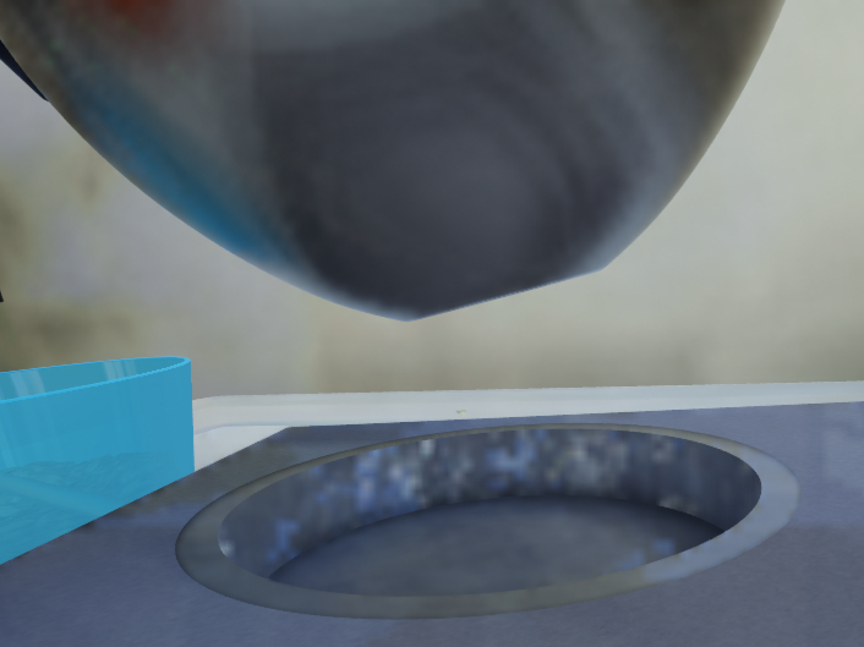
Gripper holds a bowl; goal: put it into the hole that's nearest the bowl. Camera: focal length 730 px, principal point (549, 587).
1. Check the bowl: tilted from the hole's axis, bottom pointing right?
yes
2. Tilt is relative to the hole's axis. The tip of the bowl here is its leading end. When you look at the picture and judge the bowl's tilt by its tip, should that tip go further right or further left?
The tip should go further left.
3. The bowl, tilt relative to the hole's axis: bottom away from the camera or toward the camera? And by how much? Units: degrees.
toward, 3°
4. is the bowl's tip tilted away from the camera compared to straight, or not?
no
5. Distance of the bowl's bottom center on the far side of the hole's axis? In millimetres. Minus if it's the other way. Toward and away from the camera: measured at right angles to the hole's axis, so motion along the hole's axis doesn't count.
26.9
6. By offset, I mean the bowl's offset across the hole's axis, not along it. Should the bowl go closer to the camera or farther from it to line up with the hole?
Closer
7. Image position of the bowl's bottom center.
(501, 298)
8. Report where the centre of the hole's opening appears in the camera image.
(493, 486)
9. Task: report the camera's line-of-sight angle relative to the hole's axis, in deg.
74°
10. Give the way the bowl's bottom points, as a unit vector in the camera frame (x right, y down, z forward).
[0.23, 0.90, 0.37]
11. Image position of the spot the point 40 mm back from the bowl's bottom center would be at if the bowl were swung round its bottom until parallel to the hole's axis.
(476, 17)
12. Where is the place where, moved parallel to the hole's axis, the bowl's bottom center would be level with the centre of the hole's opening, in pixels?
(515, 444)
